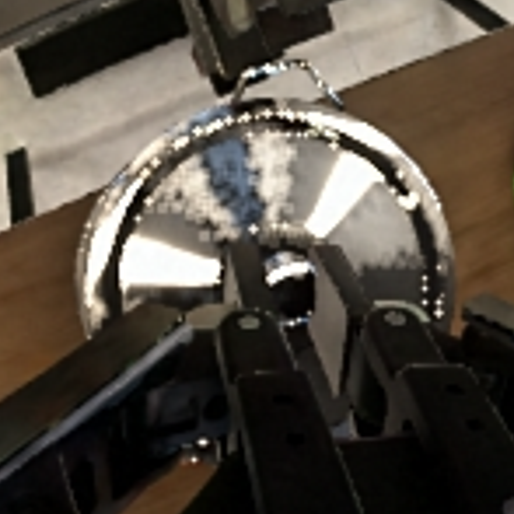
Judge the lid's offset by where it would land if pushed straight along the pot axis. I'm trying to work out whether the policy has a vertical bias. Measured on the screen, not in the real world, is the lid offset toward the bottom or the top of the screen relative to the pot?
Top
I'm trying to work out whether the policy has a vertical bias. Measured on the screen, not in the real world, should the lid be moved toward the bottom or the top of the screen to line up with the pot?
Bottom
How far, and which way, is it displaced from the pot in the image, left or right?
7.5 mm right
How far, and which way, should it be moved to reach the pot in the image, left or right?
7.5 mm left
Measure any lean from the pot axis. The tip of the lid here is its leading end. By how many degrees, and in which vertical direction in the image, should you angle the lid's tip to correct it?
11° up
